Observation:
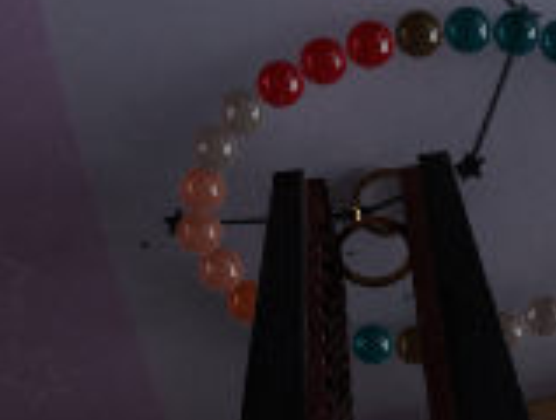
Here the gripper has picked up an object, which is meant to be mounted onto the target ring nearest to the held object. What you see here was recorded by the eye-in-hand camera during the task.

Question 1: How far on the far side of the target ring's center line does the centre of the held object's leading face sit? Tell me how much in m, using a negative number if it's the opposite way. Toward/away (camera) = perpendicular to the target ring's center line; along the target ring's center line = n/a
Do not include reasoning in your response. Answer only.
-0.001
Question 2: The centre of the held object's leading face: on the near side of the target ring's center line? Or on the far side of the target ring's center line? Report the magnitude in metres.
0.001 m to the near side
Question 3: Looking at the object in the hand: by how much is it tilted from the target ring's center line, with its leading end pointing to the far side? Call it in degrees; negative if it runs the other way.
-4
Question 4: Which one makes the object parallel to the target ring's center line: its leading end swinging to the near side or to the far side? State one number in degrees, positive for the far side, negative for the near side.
4
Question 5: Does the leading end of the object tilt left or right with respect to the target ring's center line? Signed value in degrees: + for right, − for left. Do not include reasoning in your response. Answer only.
2
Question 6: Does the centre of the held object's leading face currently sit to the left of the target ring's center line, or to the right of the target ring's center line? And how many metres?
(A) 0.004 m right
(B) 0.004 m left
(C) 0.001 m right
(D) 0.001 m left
B
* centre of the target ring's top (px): (390,207)
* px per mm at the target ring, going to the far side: 5.3
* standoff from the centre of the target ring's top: 0.016 m
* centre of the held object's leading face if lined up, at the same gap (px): (397,251)
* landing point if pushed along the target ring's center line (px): (367,205)
